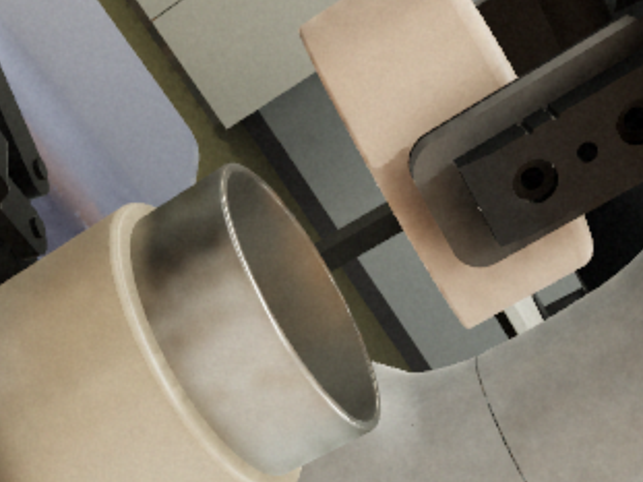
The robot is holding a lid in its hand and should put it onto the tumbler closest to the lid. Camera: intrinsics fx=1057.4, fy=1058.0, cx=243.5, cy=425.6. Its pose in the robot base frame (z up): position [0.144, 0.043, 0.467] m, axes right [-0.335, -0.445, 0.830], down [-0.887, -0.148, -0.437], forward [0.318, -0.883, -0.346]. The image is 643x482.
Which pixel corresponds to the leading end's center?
(384, 181)

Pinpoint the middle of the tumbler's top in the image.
(307, 294)

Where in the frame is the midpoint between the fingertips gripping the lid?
(412, 156)

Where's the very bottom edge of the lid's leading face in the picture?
(467, 328)

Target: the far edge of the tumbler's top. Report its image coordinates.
(333, 275)

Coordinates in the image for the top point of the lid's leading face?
(299, 30)

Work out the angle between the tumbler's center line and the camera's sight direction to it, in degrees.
76 degrees

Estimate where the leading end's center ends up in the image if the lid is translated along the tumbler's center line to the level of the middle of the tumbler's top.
(289, 238)

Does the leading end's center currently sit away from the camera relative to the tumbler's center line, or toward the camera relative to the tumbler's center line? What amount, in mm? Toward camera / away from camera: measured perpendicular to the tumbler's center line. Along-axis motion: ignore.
Away, 9.7 mm

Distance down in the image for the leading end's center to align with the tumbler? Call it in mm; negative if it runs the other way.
11.0

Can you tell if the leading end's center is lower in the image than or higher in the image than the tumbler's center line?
Higher

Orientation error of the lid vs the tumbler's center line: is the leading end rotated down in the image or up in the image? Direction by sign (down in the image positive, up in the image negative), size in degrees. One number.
1

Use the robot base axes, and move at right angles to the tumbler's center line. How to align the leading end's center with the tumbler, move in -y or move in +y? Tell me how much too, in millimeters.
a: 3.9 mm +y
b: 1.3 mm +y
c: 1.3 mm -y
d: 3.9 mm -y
a

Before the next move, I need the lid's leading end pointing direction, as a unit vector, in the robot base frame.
[-0.05, 0.08, -1.00]

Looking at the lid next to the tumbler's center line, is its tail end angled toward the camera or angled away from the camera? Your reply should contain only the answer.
Away

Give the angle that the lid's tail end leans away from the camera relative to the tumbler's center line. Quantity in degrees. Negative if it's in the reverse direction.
5

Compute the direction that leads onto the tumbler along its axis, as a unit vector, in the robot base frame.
[0.00, 0.00, -1.00]

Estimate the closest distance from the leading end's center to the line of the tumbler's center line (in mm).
14.7 mm
